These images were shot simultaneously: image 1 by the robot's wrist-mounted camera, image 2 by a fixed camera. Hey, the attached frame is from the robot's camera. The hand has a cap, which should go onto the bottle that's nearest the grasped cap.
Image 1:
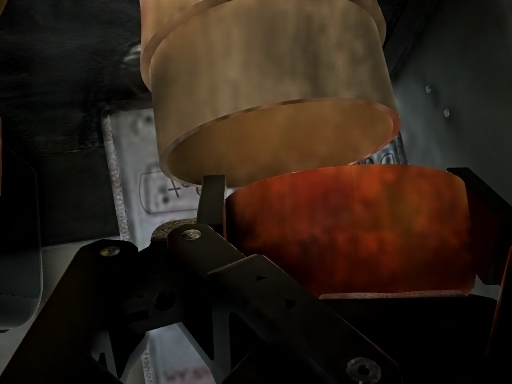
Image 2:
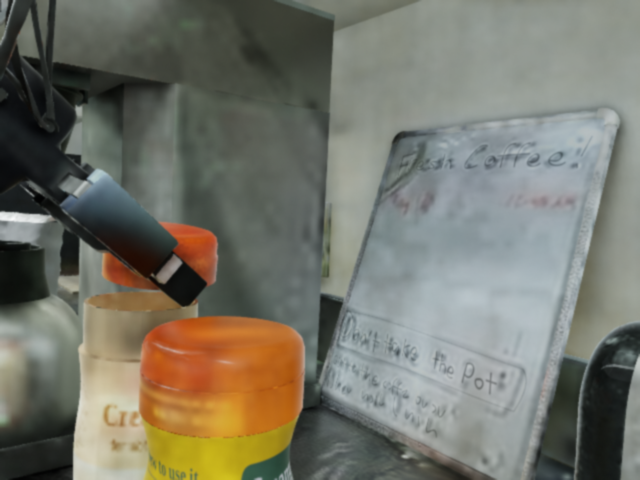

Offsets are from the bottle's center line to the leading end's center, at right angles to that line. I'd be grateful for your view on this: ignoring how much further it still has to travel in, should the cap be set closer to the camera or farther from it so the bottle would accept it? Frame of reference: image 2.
closer
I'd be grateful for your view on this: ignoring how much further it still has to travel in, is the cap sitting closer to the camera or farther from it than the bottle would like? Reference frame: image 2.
farther
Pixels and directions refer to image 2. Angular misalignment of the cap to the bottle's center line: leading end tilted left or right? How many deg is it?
left, 2 degrees
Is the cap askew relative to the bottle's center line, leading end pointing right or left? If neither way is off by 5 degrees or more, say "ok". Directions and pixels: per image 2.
ok
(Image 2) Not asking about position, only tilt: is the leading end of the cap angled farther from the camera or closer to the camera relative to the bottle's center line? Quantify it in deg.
farther, 6 degrees
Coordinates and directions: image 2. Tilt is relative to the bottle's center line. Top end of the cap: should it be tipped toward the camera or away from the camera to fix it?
away
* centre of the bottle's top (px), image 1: [279, 153]
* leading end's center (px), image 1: [339, 201]
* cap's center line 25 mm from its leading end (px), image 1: [345, 279]
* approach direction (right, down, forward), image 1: [-0.15, -0.95, 0.26]
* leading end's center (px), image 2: [160, 276]
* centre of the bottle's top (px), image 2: [142, 300]
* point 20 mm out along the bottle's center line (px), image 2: [143, 269]
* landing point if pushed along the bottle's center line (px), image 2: [159, 293]
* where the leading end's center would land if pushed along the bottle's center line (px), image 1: [331, 165]
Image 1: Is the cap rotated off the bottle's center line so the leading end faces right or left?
right
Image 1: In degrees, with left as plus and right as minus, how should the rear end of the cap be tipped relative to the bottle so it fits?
-7°
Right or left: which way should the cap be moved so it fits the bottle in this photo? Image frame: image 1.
left
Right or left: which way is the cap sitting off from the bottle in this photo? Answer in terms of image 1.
right
